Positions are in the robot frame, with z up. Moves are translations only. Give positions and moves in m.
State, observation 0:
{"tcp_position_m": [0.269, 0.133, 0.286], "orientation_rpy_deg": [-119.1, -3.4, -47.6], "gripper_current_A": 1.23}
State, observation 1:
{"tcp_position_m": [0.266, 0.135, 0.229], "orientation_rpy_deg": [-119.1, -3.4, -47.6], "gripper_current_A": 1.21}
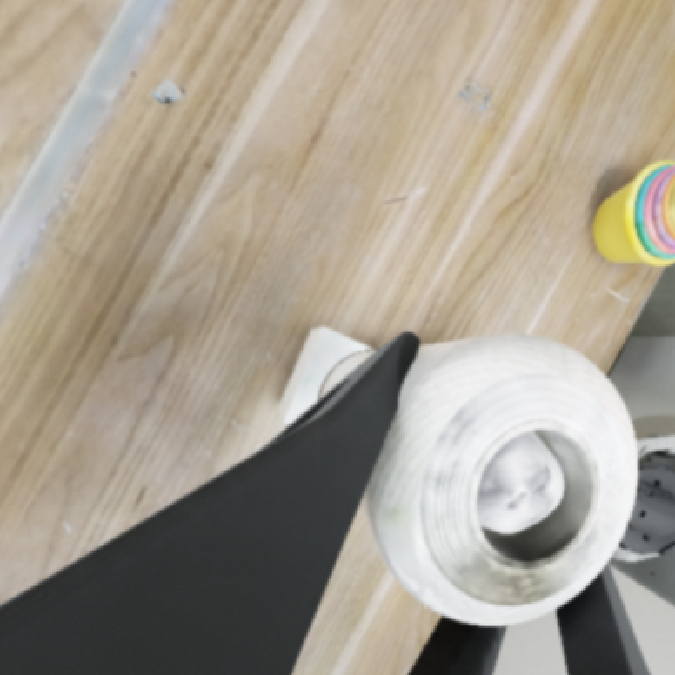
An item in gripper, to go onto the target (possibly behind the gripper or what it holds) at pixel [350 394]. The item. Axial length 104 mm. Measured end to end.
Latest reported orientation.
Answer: [-119.1, -3.4, -47.6]
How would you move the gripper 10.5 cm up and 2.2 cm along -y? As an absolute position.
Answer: [0.266, 0.113, 0.334]
